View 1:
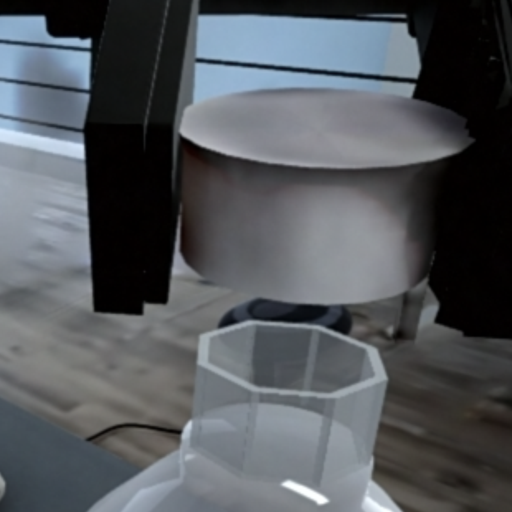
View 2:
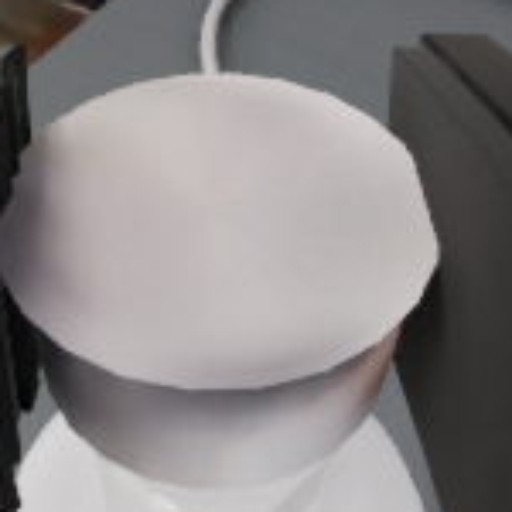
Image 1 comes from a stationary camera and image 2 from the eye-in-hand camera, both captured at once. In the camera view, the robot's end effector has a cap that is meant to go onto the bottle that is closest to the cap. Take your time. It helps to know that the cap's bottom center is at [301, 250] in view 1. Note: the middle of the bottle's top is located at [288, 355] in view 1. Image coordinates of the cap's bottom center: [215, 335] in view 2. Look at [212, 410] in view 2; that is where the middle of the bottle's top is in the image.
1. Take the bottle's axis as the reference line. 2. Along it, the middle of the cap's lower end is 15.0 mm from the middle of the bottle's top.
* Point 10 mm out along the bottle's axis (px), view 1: [298, 287]
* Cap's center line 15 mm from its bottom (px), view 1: [317, 135]
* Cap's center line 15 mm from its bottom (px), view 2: [215, 216]
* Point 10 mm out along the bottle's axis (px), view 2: [211, 362]
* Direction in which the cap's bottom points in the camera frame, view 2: [0.04, 0.68, 0.73]
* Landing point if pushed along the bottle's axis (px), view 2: [215, 411]
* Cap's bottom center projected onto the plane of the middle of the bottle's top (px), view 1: [285, 355]

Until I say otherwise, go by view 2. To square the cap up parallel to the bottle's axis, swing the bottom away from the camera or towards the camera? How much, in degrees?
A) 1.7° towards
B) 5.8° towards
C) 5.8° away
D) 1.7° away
C

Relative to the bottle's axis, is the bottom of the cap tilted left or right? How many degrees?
Left, 0.5°
